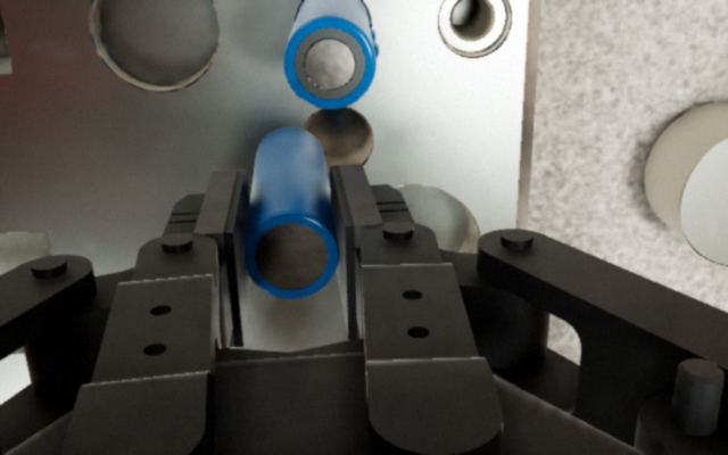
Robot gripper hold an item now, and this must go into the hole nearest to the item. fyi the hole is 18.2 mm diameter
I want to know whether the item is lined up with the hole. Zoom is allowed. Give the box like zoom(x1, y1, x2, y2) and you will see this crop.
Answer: zoom(110, 40, 370, 300)
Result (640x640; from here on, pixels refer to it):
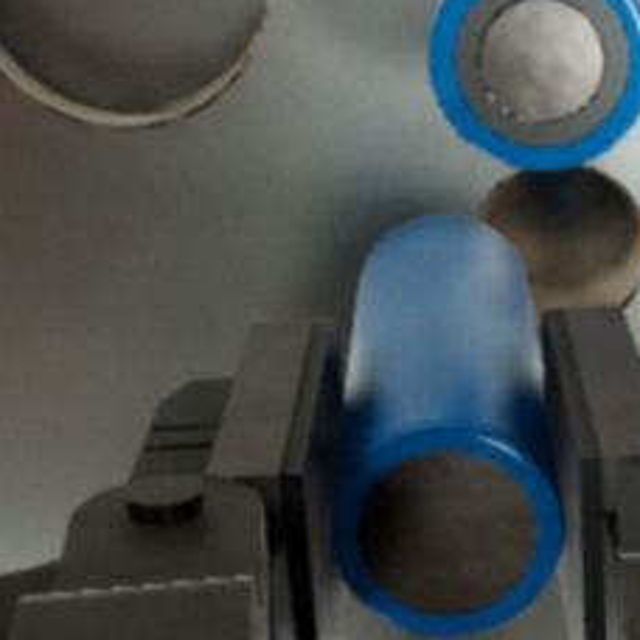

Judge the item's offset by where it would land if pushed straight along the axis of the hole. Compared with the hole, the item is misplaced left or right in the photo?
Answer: Left

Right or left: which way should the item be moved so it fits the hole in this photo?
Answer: right

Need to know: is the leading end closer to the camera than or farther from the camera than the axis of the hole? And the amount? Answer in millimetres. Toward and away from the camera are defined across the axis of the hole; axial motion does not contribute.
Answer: Farther, 5.8 mm

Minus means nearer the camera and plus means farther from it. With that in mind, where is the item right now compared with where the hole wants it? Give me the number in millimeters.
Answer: +5.8 mm

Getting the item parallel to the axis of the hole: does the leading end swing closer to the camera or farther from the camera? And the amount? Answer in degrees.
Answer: Closer, 1°

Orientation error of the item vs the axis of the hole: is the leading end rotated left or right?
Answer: Left

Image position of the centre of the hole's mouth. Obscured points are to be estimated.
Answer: [560, 248]

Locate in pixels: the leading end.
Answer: [444, 294]

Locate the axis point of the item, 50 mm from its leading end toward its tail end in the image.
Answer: [446, 468]

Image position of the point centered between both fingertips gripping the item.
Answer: [445, 450]

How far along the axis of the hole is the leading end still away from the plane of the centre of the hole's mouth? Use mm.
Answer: 2.0 mm

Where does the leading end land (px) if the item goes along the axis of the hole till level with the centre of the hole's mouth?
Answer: [445, 288]
